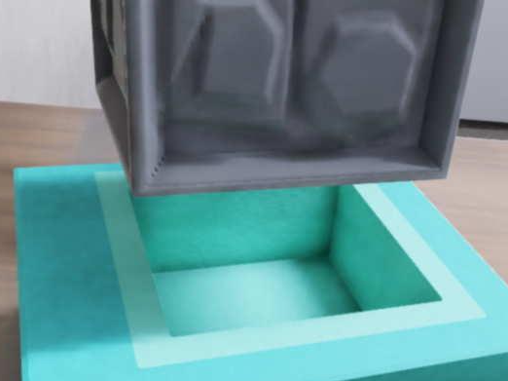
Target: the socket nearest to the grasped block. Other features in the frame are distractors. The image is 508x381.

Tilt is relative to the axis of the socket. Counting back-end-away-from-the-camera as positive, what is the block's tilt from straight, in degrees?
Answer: 5 degrees
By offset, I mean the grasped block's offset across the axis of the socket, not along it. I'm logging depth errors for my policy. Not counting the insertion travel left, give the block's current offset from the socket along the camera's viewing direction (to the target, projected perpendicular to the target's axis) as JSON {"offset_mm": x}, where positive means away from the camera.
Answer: {"offset_mm": -2}
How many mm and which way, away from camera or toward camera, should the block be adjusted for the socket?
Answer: 2 mm away from the camera.
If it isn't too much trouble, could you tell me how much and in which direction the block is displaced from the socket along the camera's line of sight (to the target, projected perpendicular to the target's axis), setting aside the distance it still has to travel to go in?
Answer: 2 mm toward the camera
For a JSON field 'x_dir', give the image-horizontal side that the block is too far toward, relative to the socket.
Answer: left
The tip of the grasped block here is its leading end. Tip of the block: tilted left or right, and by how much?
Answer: Right by 2°
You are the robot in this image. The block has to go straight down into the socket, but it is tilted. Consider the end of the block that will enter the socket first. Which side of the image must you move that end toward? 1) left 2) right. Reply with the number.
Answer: 1
